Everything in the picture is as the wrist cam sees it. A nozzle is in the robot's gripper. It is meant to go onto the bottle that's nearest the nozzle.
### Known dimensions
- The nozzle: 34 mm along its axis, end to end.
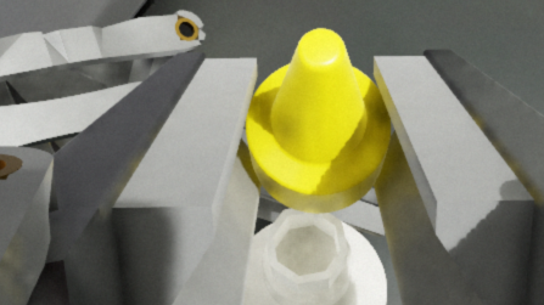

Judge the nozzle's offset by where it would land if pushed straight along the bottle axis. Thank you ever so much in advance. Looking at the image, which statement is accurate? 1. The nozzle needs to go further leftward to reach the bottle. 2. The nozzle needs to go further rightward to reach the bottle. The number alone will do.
1
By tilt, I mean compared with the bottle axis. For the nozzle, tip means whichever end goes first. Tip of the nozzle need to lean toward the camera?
Yes
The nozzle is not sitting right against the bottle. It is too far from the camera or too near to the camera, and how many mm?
Too far from the camera, by 5.9 mm.
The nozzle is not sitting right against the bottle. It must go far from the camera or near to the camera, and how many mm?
Near to the camera, by 5.9 mm.
